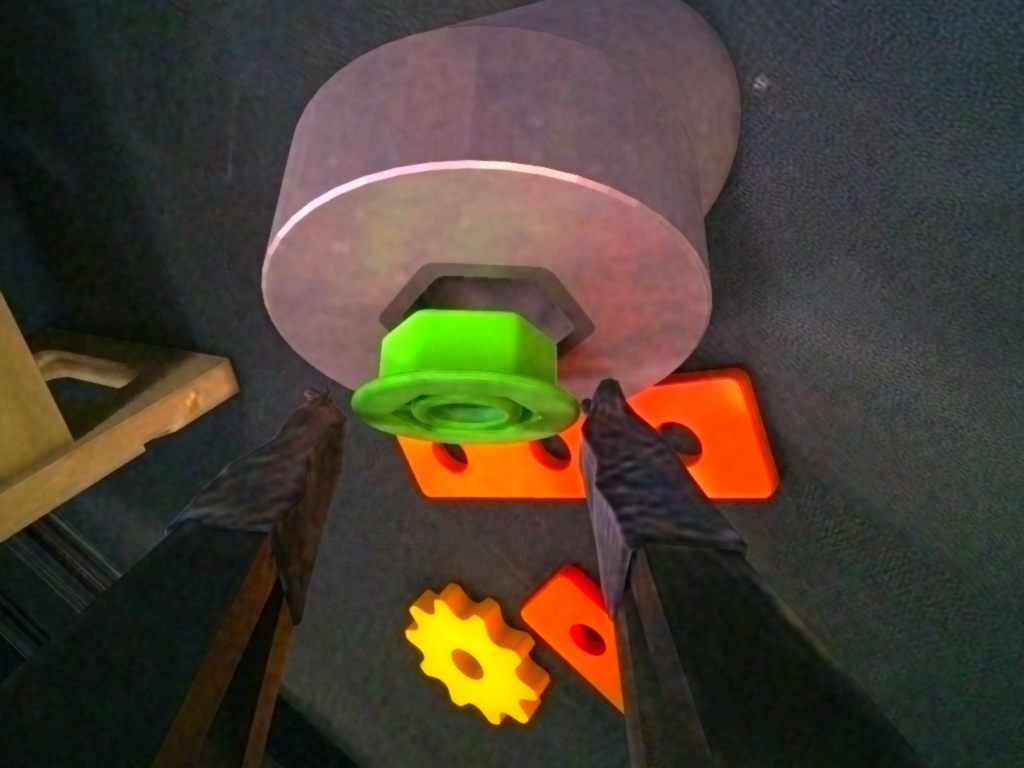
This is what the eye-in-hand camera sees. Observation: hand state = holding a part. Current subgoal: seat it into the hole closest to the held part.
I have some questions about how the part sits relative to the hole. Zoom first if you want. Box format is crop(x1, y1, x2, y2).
crop(350, 150, 680, 480)
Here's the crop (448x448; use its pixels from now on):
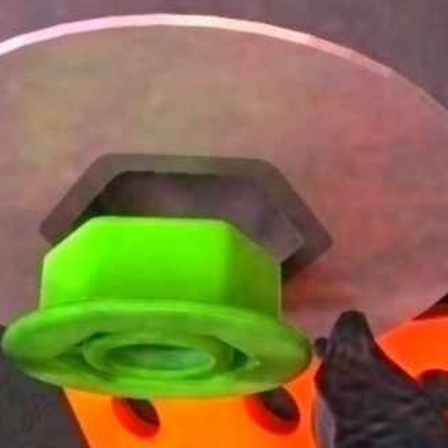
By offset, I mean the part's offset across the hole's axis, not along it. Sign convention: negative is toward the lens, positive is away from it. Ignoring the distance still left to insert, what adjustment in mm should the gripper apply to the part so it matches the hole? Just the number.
1.7
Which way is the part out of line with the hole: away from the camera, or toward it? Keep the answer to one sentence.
It is out of line toward the camera.
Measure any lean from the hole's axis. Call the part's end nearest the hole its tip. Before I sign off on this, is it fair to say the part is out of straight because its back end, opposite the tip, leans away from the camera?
Yes
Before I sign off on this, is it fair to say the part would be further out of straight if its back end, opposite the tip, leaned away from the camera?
Yes
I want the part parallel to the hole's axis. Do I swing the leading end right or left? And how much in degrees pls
right, 1 deg
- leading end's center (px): [162, 259]
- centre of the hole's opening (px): [186, 237]
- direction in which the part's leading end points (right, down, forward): [0.02, -0.95, 0.32]
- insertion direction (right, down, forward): [0.03, -0.87, 0.49]
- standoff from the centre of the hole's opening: 4.4 mm
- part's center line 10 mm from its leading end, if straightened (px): [157, 335]
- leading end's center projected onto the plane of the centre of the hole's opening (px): [164, 227]
